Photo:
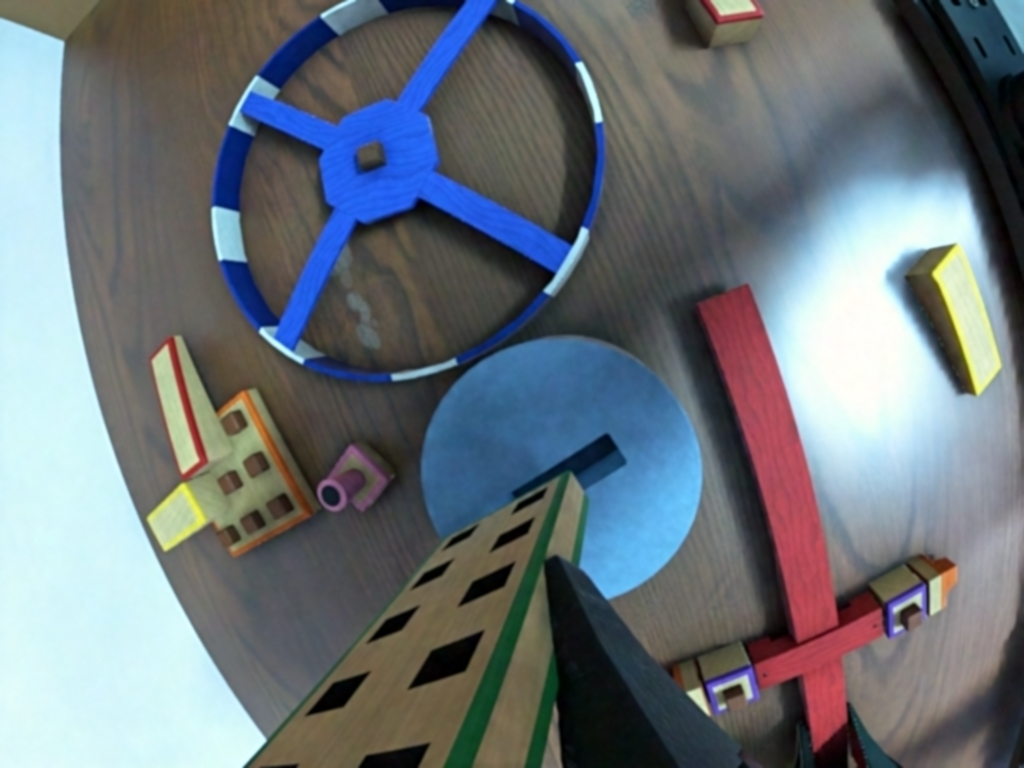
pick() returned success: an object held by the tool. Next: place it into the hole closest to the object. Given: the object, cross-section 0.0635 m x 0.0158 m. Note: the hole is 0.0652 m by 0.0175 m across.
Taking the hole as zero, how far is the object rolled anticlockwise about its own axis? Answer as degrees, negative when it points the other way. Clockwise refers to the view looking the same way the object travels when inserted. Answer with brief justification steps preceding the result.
Across its leading end, its midline runs from [503, 505] to [523, 537]
Matched to the hole, that would run from [502, 506] to [524, 536]
So it's rolled about 2° clockwise
=> -2
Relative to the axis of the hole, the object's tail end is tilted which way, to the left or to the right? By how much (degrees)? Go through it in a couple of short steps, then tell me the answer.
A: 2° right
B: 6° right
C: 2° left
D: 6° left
Leading end at [513, 521]
50 mm back along its center line: [482, 578]
If it were straight, that would be at [486, 582]
The difference has a component of 5.2 px to the left
At about 3.17 px/mm, that's 5.2 / 3.17 = 1.6 mm
Its tail end leans asin(1.6 / 50) = 2° that way, so its leading end points to the right
=> C
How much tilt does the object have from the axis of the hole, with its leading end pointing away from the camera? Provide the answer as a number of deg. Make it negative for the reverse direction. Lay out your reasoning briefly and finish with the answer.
If it were straight, the object would be seen about 25° from end-on
It's seen about 24° from end-on
Its tail end leans 25 - 24 = 1° nearer to the camera, so its leading end points further from the camera
=> +1
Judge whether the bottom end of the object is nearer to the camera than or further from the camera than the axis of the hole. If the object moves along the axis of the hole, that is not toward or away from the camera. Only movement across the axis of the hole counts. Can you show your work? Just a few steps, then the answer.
Leading end at [513, 521], hole at [558, 484]
Gap along the axis ≈ 31.8 mm
Pushed straight in, it lands at [524, 494]
Its miss has a component of 20.0 px further from the camera
Scale that way ≈ 2.0 px/mm
Offset = 20.0 / 2.0 = 10.0 mm
=> further
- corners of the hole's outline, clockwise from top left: [491, 504], [607, 431], [628, 463], [512, 532]
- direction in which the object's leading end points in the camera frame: [0.20, -0.10, 0.98]
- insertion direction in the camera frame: [0.17, -0.13, 0.98]
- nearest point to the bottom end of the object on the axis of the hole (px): [551, 510]
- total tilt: 2°
